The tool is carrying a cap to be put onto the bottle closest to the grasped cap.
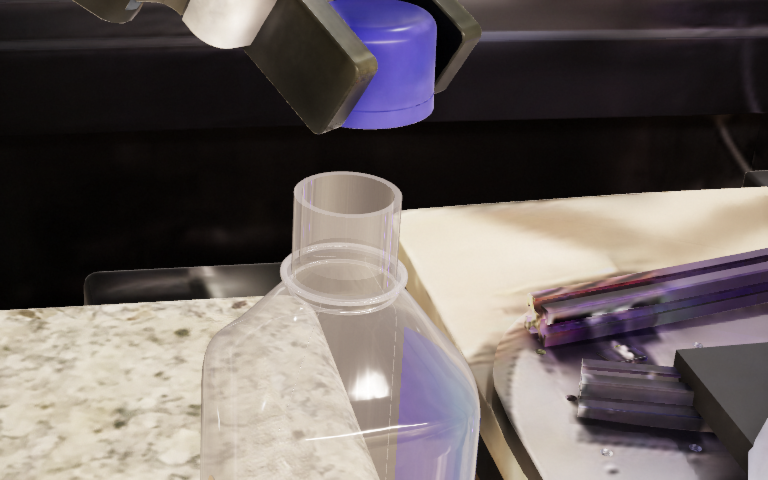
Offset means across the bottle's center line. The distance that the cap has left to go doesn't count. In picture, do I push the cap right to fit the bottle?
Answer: No
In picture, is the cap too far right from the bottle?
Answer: Yes
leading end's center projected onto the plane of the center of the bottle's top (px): (362,191)
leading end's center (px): (367,107)
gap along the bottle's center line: 21.1 mm
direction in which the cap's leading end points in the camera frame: [-0.02, 0.91, 0.41]
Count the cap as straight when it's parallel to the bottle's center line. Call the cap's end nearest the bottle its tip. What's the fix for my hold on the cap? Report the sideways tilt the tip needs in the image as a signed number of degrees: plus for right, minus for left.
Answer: -3°
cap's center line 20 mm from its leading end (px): (368,21)
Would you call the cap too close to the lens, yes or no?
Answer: No
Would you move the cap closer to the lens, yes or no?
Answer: Yes
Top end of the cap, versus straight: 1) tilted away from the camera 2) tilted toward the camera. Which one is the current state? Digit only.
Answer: 1
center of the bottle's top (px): (348,193)
